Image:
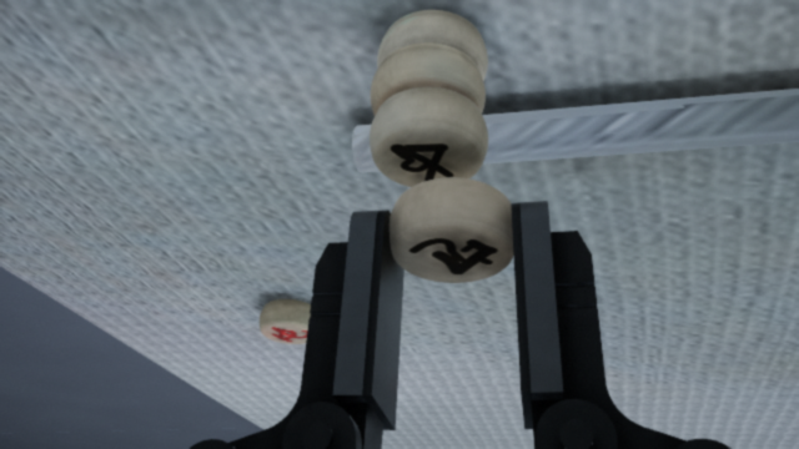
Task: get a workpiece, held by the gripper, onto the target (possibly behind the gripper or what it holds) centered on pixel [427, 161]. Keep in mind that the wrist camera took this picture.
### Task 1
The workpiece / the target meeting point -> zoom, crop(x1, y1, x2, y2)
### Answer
crop(270, 20, 580, 330)
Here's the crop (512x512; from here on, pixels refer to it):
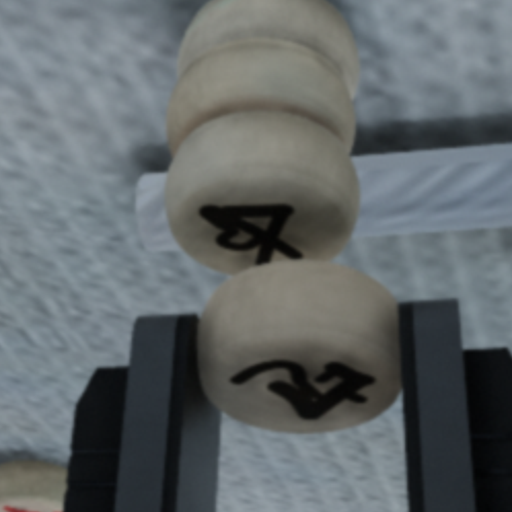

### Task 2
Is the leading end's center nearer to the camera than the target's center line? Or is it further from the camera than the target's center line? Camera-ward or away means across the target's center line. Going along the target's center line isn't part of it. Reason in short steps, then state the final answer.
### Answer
Leading end at [302, 311], target at [260, 233]
Gap along the axis ≈ 12.6 mm
Pushed straight on, it lands at [304, 226]
Its miss has a component of 9.1 px nearer to the camera
Scale that way ≈ 4.64 px/mm
Offset = 9.1 / 4.64 = 2.0 mm
So: nearer

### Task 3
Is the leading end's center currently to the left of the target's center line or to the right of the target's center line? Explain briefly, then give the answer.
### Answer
Leading end at [302, 311], target at [260, 233]
Gap along the axis ≈ 12.6 mm
Pushed straight on, it lands at [304, 226]
Its miss has a component of 44.4 px to the right
Scale that way ≈ 7.9 px/mm
Offset = 44.4 / 7.9 = 5.6 mm
So: right

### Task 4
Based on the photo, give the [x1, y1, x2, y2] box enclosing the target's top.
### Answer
[169, 176, 352, 284]

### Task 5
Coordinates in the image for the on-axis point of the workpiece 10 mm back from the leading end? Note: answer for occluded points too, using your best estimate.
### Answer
[300, 382]

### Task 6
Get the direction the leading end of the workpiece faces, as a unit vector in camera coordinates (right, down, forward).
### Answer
[0.05, -0.85, 0.53]

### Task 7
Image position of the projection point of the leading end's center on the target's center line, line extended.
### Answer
[255, 317]
